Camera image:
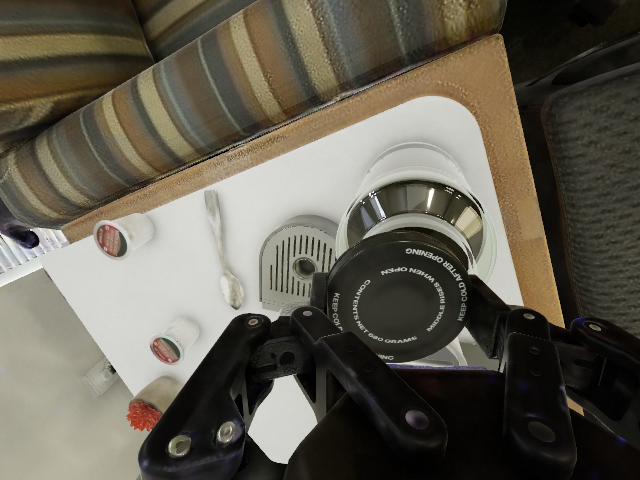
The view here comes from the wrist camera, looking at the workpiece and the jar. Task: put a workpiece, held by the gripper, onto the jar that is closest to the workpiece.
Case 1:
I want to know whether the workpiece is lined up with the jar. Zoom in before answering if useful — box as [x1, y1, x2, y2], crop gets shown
[250, 130, 540, 420]
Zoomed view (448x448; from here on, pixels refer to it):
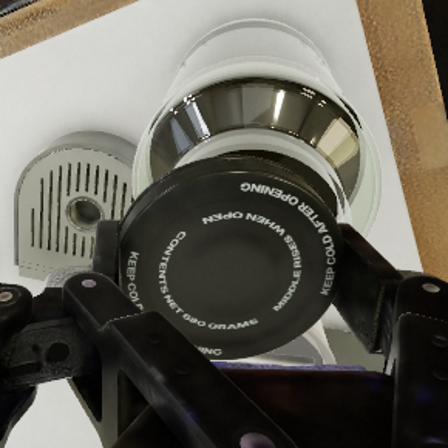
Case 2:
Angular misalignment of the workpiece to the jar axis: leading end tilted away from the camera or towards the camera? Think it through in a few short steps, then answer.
Leading end at [223, 256]
10 mm back along its center line: [229, 275]
If it were straight, that would be at [222, 274]
The difference has a component of 0.9 px away from the camera
At about 2.93 px/mm, that's 0.9 / 2.93 = 0.3 mm
Its back end leans asin(0.3 / 10) = 2° that way, so its leading end points towards the camera
=> towards
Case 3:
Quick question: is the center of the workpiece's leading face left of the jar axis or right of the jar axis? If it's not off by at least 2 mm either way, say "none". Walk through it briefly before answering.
Leading end at [223, 256], jar at [250, 231]
Gap along the axis ≈ 12.2 mm
Pushed straight on, it lands at [225, 236]
Its miss has a component of 25.3 px left
Scale that way ≈ 3.18 px/mm
Offset = 25.3 / 3.18 = 8.0 mm
=> left
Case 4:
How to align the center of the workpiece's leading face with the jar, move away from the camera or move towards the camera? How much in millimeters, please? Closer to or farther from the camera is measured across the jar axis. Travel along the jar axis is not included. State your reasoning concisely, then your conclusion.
Leading end at [223, 256], jar at [250, 231]
Gap along the axis ≈ 12.2 mm
Pushed straight on, it lands at [225, 236]
Its miss has a component of 7.0 px away from the camera
Scale that way ≈ 2.71 px/mm
Offset = 7.0 / 2.71 = 2.6 mm
=> towards, 2.6 mm
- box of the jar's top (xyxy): [158, 143, 352, 308]
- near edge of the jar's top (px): [254, 142]
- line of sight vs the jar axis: 29 degrees
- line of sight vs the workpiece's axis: 35 degrees
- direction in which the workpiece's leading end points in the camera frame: [0.02, -0.41, 0.91]
